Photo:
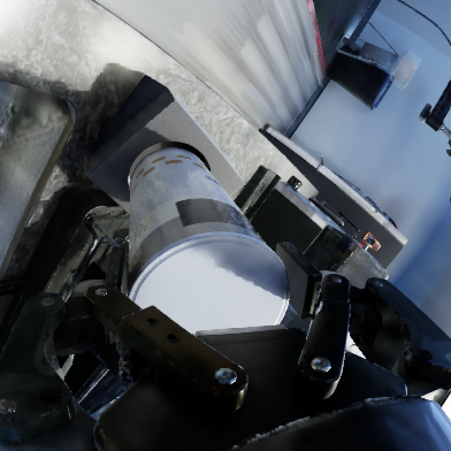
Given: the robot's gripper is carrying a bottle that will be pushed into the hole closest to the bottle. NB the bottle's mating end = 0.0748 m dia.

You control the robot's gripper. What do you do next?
Swing the bottle's tail end 9° away from the viewer, pivoting on its leading end. Then guide it straight in.
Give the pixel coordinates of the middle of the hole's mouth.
(170, 180)
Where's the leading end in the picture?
(170, 187)
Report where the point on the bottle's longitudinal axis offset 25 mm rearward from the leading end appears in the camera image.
(173, 196)
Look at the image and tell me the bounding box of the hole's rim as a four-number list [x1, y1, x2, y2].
[128, 141, 211, 216]
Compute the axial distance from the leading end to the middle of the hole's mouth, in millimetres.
13.9
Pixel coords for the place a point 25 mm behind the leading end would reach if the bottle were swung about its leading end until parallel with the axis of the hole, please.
(173, 200)
